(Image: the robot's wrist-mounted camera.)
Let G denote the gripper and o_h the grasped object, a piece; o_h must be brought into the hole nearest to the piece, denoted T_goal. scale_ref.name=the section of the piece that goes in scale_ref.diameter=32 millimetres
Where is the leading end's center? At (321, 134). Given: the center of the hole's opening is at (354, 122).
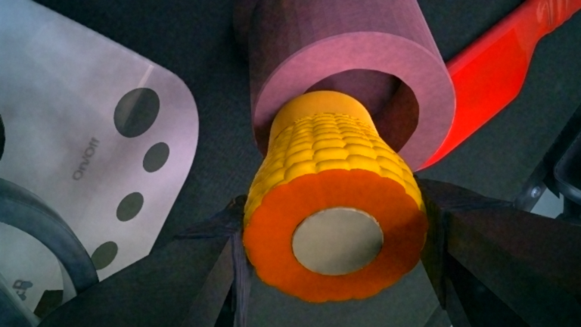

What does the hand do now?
Tilt the piece's rear end 6 deg further from the camera, pivoting on its leading end. Shift the piece 8.7 mm to the right. Then slide it straight in.
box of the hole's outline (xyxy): [290, 69, 419, 169]
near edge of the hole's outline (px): (345, 69)
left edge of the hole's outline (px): (290, 135)
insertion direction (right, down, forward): [-0.07, -0.67, 0.74]
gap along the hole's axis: 2.3 mm
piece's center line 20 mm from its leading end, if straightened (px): (331, 189)
